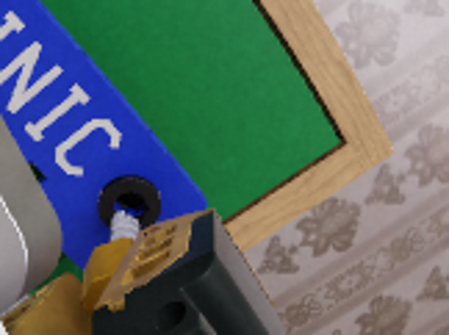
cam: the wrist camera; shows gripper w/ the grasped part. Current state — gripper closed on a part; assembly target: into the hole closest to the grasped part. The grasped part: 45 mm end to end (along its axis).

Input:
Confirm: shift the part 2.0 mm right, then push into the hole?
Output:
No. Tilt the part's back end 3° closer to the camera, pivoting on its leading end. Then make that move, and guide it straight in.
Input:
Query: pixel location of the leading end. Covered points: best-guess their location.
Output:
(124, 221)
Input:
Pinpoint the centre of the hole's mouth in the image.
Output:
(129, 207)
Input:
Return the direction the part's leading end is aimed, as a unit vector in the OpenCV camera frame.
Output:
[-0.01, -0.57, 0.82]
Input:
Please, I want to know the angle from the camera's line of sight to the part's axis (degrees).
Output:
33°
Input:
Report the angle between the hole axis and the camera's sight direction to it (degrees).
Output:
28°
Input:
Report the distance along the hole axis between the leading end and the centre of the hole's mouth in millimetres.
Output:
9.8 mm
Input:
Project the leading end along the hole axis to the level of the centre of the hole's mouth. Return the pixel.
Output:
(124, 208)
